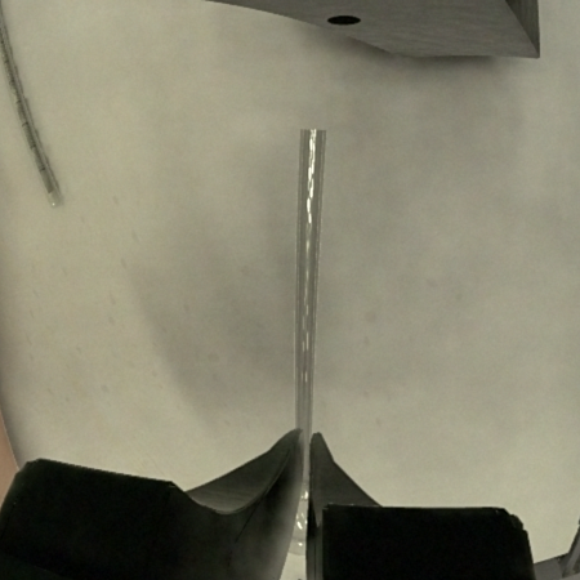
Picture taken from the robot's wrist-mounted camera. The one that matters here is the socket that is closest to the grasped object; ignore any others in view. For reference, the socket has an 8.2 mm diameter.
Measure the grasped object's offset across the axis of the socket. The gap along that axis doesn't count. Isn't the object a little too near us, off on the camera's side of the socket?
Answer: Yes
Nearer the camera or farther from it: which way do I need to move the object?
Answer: Farther from it.
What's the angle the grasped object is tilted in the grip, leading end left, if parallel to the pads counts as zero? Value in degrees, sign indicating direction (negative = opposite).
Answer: 0.1
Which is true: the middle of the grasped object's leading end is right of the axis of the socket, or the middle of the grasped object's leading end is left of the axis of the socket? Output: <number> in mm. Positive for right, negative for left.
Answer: -8
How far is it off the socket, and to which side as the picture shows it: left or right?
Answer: 8 mm to the left
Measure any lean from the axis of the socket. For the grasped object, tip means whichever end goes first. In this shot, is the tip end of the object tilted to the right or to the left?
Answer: It's tilted to the right.
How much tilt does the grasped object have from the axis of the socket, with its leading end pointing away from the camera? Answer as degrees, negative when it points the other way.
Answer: -3.2
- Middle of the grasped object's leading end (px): (313, 129)
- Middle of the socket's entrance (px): (343, 20)
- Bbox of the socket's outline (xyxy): [326, 15, 360, 25]
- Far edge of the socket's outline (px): (343, 25)
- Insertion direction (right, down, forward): [-0.02, -0.83, -0.56]
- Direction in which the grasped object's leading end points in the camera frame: [0.07, -0.80, -0.60]
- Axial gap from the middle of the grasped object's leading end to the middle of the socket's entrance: 30 mm
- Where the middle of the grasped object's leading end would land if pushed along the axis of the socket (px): (310, 18)
